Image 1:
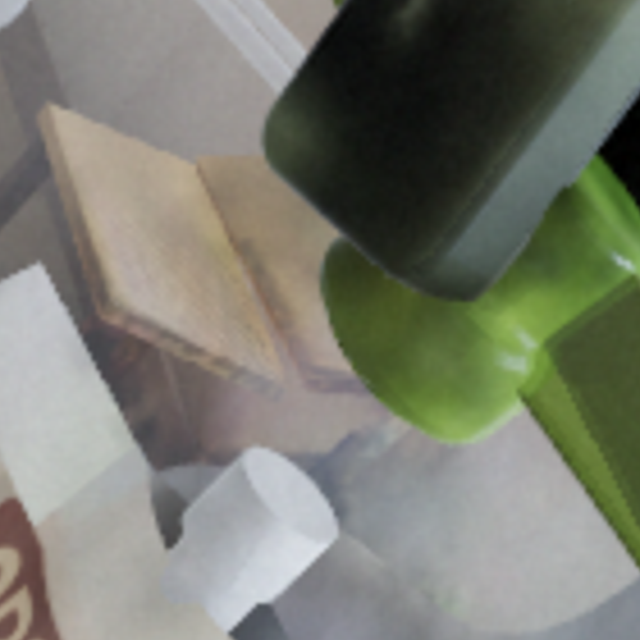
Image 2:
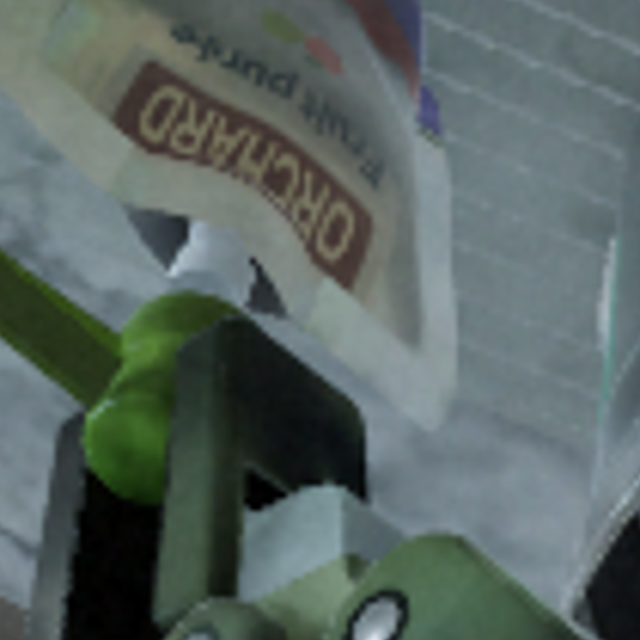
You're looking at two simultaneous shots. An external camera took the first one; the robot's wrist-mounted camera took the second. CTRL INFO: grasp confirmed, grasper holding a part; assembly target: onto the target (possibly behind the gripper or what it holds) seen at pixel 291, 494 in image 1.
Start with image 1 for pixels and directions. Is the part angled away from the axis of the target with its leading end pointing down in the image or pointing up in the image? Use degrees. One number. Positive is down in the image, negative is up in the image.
-7
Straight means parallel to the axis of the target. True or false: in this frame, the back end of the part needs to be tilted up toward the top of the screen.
True
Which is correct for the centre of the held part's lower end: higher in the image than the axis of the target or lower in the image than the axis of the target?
higher
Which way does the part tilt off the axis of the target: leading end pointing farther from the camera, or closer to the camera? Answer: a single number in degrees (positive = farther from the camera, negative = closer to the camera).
+5
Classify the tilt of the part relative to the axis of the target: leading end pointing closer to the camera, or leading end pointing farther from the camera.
farther
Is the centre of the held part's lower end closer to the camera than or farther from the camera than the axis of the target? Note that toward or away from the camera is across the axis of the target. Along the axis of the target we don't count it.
closer
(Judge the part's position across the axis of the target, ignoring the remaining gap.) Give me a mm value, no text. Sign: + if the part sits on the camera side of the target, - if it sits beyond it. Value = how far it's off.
3.1
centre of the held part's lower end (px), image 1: (385, 356)
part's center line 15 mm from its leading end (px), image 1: (544, 237)
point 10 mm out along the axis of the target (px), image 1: (378, 409)
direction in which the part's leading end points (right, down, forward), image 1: [-0.74, 0.55, 0.39]
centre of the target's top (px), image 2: (203, 304)
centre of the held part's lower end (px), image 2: (204, 357)
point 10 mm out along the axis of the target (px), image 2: (187, 352)
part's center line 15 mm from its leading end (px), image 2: (161, 426)
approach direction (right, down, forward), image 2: [0.22, -0.40, 0.89]
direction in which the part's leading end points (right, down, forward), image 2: [0.33, -0.29, 0.90]
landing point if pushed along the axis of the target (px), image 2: (226, 286)
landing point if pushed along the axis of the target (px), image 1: (258, 483)
